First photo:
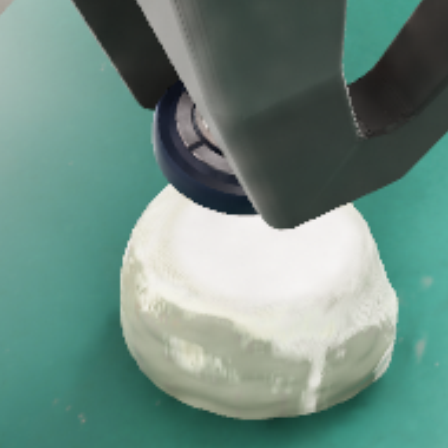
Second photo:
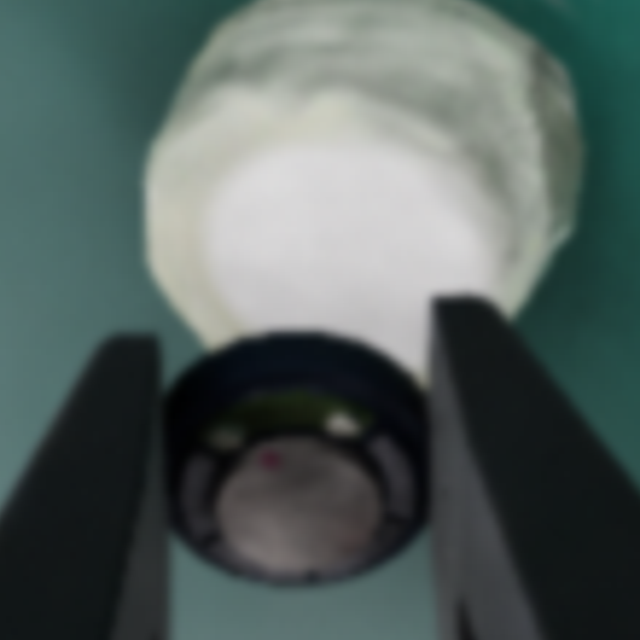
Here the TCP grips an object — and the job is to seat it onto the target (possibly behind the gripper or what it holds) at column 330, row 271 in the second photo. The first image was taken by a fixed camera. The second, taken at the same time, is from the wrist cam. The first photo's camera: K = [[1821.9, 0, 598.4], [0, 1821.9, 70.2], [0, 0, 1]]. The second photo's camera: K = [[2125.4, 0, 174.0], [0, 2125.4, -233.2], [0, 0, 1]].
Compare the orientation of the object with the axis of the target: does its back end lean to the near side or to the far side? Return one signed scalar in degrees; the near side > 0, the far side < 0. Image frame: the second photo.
3
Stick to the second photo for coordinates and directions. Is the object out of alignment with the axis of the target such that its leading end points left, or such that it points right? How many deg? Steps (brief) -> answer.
Leading end at [295, 442]
10 mm back along its center line: [302, 585]
If it were straight, that would be at [255, 582]
The difference has a component of 45.7 px right
At about 20.01 px/mm, that's 45.7 / 20.01 = 2.3 mm
Its back end leans asin(2.3 / 10) = 13° that way, so its leading end points left
Answer: left, 13°
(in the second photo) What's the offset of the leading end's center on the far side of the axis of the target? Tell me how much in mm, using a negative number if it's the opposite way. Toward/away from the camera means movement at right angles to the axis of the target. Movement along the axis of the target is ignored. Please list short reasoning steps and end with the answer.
The second photo: leading end at [295, 442], target at [330, 271]
The first photo: leading end at [241, 145], target at [254, 233]
Let g be the gap along the axis, d the offset away from the second photo's camera, and s the offset to the right in the second photo
s ≈ 0.8 mm
In the second photo it looks 9.3 mm out along the axis: 0.65 g + 0.76 d = 9.3
In the first photo it looks 8.0 mm out along the axis: 0.72 g - 0.23 d - 0.66 s = 8.0
Solving: g = 12.4 mm, d = 1.7 mm
Answer: 1.7
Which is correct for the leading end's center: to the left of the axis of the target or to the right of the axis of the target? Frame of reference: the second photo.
right
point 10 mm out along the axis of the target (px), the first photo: [255, 155]
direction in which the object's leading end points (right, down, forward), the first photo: [-0.27, 0.63, 0.73]
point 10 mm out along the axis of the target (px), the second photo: [296, 386]
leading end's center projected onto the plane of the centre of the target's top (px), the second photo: [337, 296]
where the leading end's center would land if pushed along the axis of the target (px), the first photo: [240, 242]
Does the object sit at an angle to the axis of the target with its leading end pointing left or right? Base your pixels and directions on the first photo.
left
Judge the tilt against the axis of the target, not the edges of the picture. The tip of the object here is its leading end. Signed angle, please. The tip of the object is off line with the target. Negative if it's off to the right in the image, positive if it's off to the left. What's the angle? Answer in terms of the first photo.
7°
